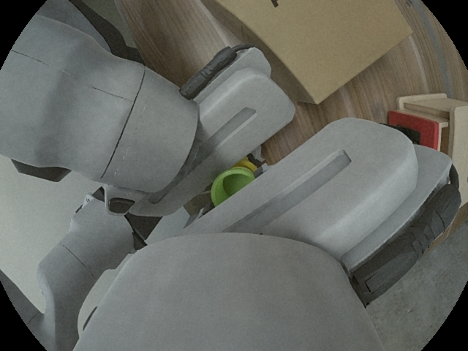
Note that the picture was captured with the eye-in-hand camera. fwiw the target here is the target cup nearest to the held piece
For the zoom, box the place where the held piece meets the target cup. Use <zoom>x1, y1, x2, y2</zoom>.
<zoom>180, 110, 280, 210</zoom>
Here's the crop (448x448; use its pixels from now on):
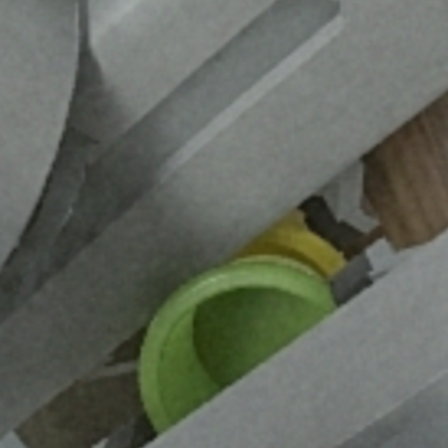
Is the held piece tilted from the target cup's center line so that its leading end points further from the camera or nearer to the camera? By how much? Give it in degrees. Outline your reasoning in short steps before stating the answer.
If it were straight, the held piece would be seen about 28° from end-on
It's seen about 17° from end-on
Its back end leans 28 - 17 = 11° nearer to the camera, so its leading end points further from the camera
=> further, 11 degrees
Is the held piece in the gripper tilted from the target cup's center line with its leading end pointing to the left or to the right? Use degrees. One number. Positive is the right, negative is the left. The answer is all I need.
-1
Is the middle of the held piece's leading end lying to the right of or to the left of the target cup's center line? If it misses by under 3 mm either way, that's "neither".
neither
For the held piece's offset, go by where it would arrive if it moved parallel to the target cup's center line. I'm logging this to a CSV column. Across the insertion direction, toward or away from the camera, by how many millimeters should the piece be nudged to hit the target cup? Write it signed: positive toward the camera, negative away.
-2.4
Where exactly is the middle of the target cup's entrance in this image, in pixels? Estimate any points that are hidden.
(260, 320)
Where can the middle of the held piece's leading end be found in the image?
(266, 331)
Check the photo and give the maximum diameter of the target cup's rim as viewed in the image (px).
167 px
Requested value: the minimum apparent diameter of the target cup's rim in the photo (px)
148 px
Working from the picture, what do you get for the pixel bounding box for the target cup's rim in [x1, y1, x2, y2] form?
[179, 242, 344, 392]
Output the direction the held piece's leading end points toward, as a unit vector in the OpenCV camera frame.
[0.08, -0.25, 0.97]
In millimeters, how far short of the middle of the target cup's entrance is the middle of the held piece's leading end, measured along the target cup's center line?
9.5 mm
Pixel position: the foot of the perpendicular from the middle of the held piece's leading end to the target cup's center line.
(256, 337)
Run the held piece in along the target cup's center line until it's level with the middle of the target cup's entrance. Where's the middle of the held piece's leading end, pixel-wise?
(270, 314)
